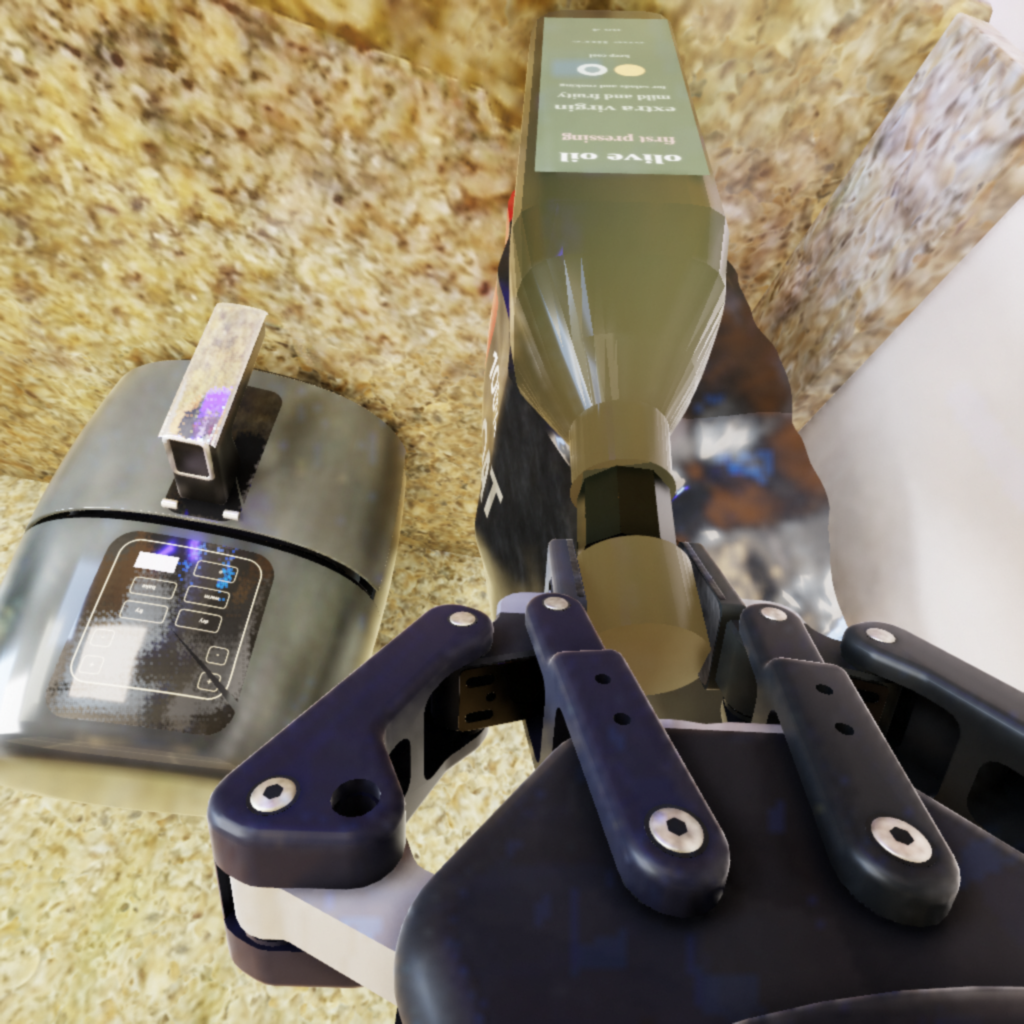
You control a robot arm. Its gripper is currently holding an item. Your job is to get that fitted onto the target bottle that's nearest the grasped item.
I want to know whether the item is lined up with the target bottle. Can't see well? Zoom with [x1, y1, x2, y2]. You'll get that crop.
[500, 480, 720, 700]
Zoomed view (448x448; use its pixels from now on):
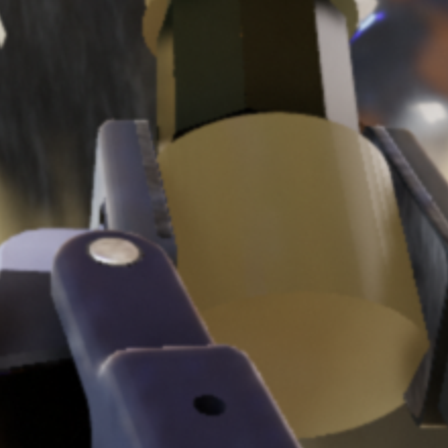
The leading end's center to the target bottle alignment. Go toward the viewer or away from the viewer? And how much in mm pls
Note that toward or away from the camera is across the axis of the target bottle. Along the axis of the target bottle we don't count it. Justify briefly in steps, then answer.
Leading end at (261, 193), target bottle at (258, 163)
Gap along the axis ≈ 6.6 mm
Pushed straight on, it lands at (258, 149)
Its miss has a component of 13.5 px toward the viewer
Scale that way ≈ 3.93 px/mm
Offset = 13.5 / 3.93 = 3.4 mm
Final answer: away, 3.4 mm
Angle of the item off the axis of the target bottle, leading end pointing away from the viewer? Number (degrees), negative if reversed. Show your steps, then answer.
If it were straight, the item would be seen about 61° from end-on
It's seen about 52° from end-on
Its rear end leans 61 - 52 = 9° toward the viewer, so its leading end points away from the viewer
Final answer: +9
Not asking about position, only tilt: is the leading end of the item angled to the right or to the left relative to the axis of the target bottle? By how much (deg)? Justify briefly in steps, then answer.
Leading end at (261, 193)
20 mm back along its center line: (280, 329)
If it were straight, that would be at (271, 342)
The difference has a component of 9.6 px to the right
At about 8.71 px/mm, that's 9.6 / 8.71 = 1.1 mm
Its rear end leans asin(1.1 / 20) = 3° that way, so its leading end points to the left
Final answer: left, 3°
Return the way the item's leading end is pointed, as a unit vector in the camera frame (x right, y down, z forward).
[0.03, -0.72, 0.70]
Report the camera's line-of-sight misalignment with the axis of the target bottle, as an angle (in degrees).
59°
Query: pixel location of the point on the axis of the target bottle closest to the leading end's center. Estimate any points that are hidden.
(261, 206)
